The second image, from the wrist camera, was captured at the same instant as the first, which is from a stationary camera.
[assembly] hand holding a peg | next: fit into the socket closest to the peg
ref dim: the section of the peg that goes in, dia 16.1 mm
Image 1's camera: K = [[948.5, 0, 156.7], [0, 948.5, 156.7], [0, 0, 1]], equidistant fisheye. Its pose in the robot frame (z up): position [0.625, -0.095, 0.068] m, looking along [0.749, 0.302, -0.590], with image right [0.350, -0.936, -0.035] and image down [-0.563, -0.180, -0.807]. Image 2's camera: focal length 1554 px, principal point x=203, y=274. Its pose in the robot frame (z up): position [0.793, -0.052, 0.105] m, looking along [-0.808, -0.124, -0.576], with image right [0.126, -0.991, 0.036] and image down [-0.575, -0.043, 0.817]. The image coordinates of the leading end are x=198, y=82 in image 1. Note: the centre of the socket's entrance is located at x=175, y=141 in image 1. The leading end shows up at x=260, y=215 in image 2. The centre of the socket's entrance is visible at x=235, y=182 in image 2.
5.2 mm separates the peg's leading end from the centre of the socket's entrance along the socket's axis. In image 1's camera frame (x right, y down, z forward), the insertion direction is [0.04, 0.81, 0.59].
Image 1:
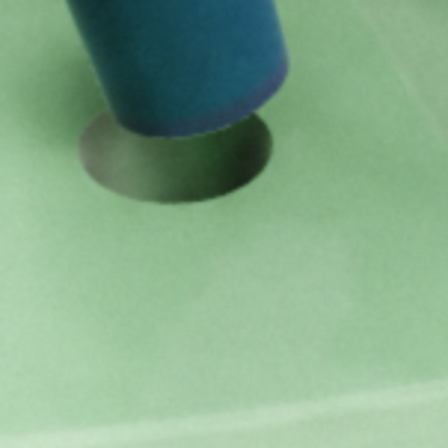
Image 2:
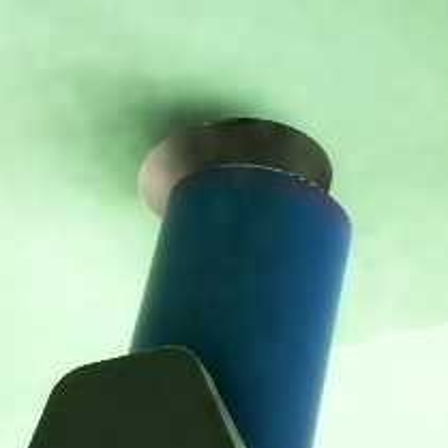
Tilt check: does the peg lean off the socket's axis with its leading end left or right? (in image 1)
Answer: right

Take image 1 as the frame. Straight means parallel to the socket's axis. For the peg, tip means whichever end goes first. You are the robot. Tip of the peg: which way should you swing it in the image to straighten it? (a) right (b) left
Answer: b

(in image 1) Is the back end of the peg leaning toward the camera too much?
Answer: Yes

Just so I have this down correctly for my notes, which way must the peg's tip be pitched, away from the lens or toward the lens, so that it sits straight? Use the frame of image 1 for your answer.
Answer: Toward

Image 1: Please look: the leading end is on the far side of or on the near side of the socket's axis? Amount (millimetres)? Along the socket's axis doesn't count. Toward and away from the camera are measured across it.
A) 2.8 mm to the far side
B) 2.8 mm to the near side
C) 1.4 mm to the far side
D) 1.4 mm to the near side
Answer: C

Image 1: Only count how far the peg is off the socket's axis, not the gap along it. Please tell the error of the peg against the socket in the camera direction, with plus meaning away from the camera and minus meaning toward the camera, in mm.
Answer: +1.4 mm

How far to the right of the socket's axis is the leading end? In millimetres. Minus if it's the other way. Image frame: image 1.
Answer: 2.2

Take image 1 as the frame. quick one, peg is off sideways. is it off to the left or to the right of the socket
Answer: to the right
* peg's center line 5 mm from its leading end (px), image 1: x=183, y=33
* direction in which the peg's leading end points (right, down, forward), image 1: [0.28, 0.75, 0.60]
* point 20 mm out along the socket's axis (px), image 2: x=247, y=376
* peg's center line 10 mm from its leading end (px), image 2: x=238, y=317
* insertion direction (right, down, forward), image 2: [-0.04, -0.82, 0.58]
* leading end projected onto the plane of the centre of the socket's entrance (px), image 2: x=256, y=168
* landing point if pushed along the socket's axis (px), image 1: x=199, y=131

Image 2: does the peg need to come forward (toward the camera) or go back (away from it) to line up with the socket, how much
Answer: back, 1.7 mm

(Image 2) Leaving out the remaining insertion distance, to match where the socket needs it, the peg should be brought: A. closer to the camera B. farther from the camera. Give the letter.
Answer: B
